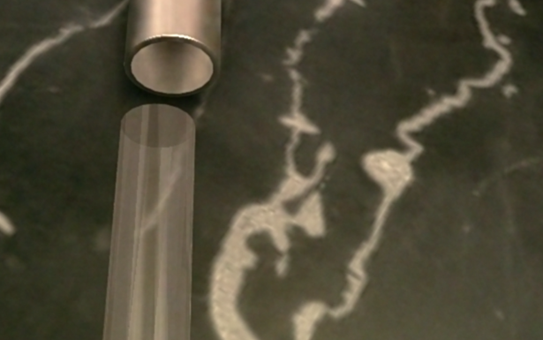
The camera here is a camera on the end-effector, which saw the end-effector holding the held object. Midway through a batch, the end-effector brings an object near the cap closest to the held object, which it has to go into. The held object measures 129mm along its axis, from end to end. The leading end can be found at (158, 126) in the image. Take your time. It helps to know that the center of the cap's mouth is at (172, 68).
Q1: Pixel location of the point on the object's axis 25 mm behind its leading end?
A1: (148, 288)
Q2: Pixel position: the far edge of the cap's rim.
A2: (170, 93)
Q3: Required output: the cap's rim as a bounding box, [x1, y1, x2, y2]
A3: [131, 41, 213, 93]
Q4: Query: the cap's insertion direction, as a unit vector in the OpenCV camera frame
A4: [0.04, -0.85, 0.53]
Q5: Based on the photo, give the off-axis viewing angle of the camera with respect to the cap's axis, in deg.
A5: 51 deg
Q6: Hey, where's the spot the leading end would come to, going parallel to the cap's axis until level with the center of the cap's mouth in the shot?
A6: (160, 76)
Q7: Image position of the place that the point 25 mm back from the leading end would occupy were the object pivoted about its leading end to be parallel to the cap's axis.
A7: (148, 289)
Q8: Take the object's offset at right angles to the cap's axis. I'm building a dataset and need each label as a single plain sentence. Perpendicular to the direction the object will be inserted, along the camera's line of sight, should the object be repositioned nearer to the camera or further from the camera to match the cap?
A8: It should be repositioned nearer to the camera.
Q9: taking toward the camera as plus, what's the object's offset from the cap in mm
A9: -2 mm
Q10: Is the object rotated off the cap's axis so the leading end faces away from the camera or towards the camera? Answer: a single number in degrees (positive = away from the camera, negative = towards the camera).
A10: 1
